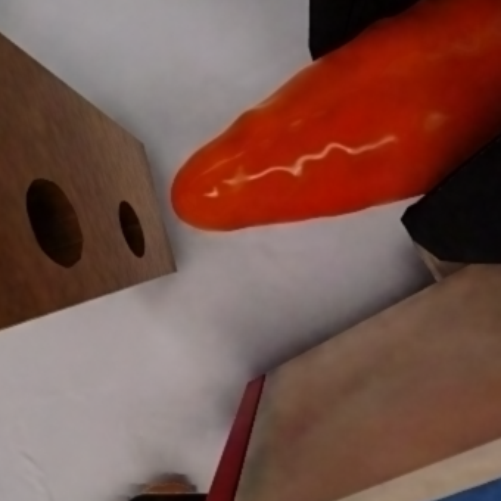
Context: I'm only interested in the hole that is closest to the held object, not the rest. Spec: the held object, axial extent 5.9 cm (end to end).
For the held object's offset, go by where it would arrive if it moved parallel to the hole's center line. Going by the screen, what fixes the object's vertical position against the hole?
Bring it higher
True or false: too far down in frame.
True
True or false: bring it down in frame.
False
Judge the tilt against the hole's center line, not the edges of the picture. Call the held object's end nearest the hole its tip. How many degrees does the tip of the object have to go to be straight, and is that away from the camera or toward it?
7°, away from the camera
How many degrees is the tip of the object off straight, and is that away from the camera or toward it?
7°, toward the camera
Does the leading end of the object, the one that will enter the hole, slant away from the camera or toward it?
toward
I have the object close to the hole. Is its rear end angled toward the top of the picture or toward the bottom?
Top
